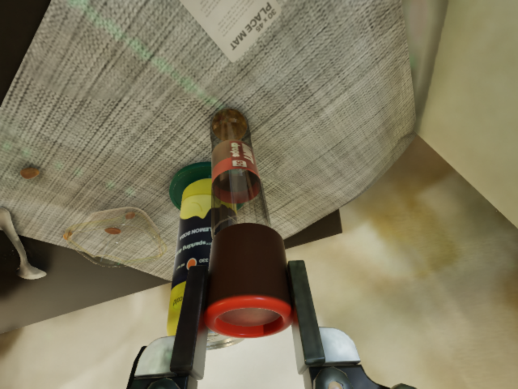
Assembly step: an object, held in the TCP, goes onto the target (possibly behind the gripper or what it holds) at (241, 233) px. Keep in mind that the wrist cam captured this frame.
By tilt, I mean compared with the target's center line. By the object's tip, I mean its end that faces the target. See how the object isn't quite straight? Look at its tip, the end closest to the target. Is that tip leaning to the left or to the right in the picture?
Right
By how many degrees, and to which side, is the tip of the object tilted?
6° to the right
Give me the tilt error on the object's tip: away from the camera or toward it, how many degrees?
Away from the camera, 7°
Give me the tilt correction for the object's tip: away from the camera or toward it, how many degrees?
Toward the camera, 7°
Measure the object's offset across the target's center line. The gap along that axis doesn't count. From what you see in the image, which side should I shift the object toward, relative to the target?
The left
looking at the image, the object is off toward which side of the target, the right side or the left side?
the right side
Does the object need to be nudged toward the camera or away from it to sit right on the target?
Toward it
